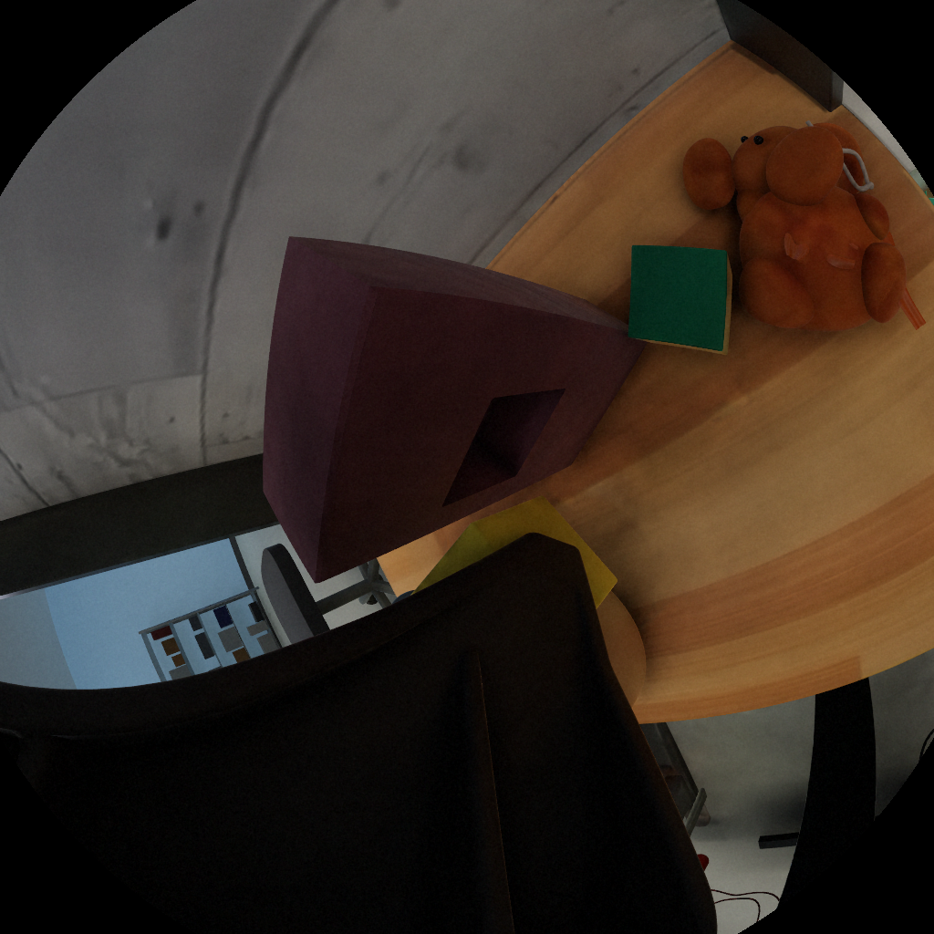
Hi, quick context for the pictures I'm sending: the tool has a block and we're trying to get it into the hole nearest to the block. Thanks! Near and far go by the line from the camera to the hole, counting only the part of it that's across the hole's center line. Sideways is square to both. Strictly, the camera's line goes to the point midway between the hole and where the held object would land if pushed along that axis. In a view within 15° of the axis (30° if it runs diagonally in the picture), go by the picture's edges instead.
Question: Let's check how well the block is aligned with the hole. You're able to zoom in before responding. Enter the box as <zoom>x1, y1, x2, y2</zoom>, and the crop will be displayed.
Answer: <zoom>250, 350, 610, 710</zoom>
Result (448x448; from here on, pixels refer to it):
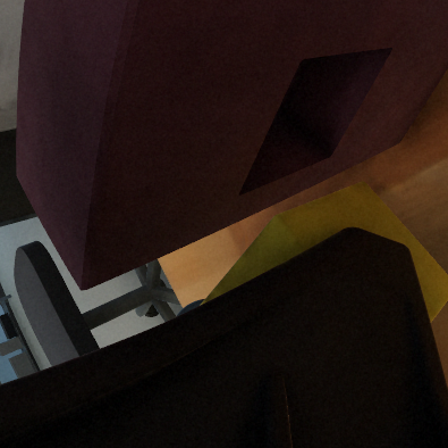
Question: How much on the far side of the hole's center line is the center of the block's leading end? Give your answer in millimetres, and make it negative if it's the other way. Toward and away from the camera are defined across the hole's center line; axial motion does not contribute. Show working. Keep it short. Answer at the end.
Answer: Leading end at [282, 243], hole at [319, 118]
Gap along the axis ≈ 13.4 mm
Pushed straight in, it lands at [237, 196]
Its miss has a component of 4.3 px toward the camera
Scale that way ≈ 1.91 px/mm
Offset = 4.3 / 1.91 = 2.3 mm
So: -2.3
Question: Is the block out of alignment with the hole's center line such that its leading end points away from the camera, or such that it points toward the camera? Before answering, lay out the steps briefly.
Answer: If it were straight, the block would be seen about 75° from end-on
It's seen about 78° from end-on
Its back end leans 78 - 75 = 3° away from the camera, so its leading end points toward the camera
So: Toward
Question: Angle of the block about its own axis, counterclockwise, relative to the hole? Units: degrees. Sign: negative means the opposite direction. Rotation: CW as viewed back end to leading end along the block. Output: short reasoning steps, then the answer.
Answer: Across its leading end, its midline runs from [245, 284] to [326, 193]
Matched to the hole, that would run from [252, 280] to [319, 196]
So it's rolled about 8° clockwise
So: -8
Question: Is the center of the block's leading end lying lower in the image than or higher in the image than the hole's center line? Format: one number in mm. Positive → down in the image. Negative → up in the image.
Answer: 22.7
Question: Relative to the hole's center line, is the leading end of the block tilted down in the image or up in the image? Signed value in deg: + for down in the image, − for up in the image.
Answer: -5
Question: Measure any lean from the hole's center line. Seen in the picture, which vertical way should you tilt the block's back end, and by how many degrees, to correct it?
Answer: Up, 5°
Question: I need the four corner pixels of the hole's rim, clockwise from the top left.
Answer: [301, 59], [393, 47], [330, 156], [237, 196]
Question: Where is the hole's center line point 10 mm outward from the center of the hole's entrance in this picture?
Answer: [354, 149]
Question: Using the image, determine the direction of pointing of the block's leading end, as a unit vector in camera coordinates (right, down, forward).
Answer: [-0.60, -0.70, 0.38]
